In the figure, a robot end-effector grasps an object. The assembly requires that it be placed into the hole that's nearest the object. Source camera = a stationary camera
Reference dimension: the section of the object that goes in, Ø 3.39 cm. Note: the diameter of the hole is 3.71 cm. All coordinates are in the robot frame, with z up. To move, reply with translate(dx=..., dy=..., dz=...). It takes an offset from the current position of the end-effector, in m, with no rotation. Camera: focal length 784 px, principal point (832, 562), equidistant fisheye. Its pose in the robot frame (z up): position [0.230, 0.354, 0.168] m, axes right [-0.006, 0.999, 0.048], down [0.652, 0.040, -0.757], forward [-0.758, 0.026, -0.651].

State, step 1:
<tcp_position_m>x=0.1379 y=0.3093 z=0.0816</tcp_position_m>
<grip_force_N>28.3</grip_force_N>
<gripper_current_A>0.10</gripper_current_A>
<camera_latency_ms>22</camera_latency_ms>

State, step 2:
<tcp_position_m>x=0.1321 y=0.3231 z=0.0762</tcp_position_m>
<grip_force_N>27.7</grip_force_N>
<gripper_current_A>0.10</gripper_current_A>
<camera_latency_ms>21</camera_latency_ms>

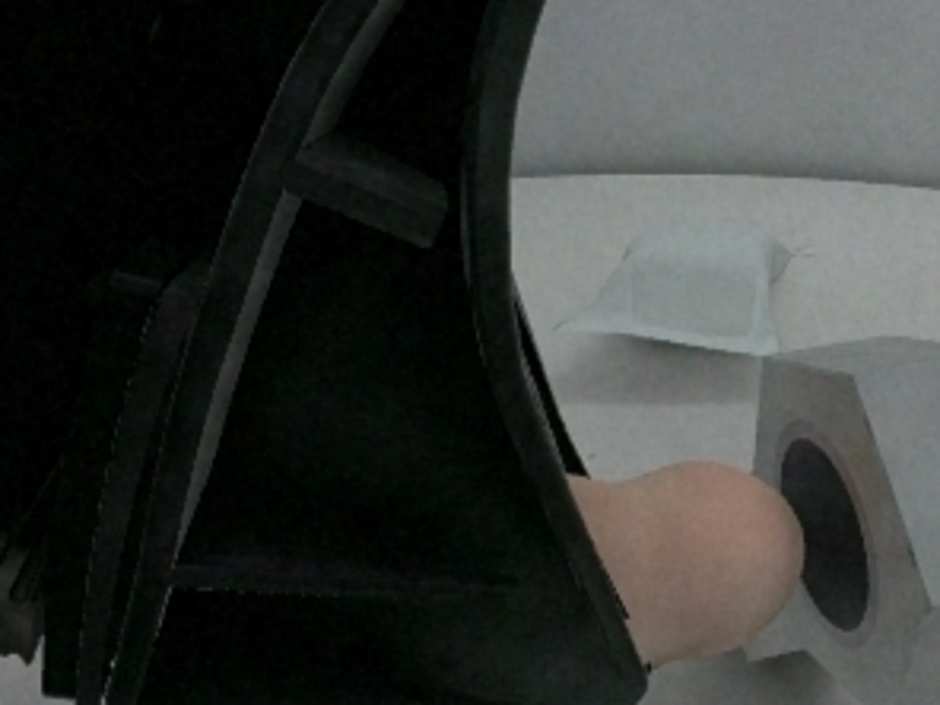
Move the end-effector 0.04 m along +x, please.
translate(dx=0.0400, dy=0.0000, dz=0.0000)
